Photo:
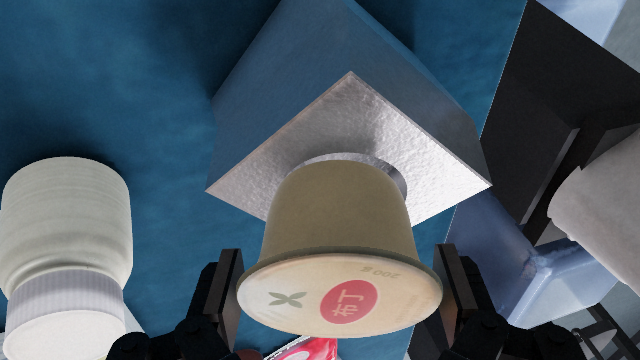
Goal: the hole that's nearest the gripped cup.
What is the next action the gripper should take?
Move the gripped cup 2.9 mm to the right and 20.8 mm away from the viewer. Then guide it straight in.
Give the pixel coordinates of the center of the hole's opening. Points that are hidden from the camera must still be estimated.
(343, 195)
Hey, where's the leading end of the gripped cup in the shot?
(337, 196)
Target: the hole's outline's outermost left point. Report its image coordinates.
(280, 197)
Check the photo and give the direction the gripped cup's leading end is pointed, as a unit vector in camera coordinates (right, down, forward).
[0.01, -0.79, 0.61]
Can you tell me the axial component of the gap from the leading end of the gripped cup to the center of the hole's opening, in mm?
16.3
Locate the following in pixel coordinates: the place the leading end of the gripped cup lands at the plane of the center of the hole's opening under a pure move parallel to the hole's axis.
(336, 168)
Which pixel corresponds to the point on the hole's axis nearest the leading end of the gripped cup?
(344, 222)
